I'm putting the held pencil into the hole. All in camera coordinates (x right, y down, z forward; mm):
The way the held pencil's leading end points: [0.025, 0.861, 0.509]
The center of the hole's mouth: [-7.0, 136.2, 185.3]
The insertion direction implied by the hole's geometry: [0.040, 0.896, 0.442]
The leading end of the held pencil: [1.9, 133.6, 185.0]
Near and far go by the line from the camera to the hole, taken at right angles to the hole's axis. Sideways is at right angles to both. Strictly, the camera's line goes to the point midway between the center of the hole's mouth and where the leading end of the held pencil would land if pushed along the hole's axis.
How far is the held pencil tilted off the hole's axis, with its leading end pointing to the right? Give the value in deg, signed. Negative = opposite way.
0
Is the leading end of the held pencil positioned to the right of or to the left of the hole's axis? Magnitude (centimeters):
right, 0.90 cm
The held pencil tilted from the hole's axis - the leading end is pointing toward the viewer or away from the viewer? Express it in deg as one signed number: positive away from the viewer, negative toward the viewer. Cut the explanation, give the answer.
+4
